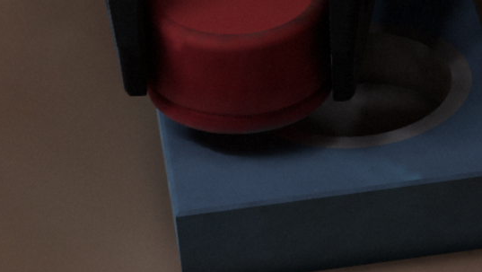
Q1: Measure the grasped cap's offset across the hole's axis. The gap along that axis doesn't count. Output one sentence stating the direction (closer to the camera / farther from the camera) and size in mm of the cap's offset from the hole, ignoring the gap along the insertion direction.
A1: The cap is 5.1 mm closer to the camera.
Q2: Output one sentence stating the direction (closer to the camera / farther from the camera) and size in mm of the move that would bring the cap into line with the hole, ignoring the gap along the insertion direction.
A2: Move it 5.1 mm farther from the camera.
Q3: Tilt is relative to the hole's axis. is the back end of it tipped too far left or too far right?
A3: right
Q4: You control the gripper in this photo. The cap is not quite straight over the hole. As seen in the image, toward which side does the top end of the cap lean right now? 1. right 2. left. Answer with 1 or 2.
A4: 1
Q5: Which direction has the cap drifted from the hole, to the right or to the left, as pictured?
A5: It has drifted to the left.
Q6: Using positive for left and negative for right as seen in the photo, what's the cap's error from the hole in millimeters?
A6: +19.7 mm
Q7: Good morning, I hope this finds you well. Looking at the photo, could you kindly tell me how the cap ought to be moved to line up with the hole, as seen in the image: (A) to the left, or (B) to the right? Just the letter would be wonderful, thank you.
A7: B
